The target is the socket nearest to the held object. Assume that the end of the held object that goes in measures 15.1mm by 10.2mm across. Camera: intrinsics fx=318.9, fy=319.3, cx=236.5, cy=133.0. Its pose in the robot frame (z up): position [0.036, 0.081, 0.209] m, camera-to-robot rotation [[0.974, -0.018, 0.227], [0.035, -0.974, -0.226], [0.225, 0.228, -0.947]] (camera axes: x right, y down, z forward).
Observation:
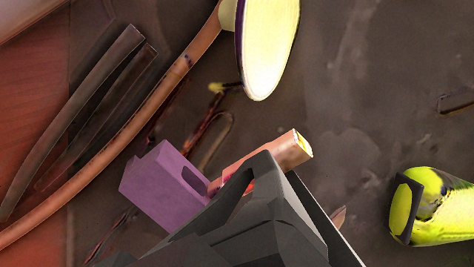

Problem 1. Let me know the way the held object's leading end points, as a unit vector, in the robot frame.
[-0.63, -0.62, -0.47]

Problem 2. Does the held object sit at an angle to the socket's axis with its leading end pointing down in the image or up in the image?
Up

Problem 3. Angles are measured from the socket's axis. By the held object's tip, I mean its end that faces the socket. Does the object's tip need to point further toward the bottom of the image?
Yes

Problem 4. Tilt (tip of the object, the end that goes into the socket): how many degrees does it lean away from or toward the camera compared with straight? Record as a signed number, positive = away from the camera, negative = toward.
11°

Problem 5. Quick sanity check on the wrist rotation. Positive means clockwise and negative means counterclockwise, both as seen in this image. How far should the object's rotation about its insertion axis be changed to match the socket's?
10°

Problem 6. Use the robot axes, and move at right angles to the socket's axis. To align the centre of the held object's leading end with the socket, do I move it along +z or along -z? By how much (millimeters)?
0 mm

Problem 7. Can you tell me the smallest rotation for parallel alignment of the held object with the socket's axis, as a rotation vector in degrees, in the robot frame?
[-8, 9, -1]

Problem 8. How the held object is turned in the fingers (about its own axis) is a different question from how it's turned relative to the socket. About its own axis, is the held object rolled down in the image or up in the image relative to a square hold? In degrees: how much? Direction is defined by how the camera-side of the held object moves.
Down, 11°

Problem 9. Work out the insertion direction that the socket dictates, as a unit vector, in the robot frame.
[-0.70, -0.66, -0.28]

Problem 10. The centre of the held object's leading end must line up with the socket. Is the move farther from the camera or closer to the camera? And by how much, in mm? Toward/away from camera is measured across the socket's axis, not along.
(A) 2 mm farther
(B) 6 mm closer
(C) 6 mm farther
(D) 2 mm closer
B

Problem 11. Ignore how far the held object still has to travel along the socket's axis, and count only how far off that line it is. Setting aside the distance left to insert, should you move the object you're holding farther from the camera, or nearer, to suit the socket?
Nearer
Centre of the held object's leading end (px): (214, 193)
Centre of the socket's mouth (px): (194, 181)
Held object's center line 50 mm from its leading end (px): (287, 150)
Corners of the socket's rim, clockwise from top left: (184, 163), (206, 184), (204, 199), (180, 176)
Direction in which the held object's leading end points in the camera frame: [-0.74, 0.50, 0.45]
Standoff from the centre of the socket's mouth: 3 mm
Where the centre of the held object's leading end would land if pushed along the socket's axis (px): (211, 196)
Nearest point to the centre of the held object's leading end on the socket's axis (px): (197, 178)
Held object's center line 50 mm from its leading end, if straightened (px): (286, 141)
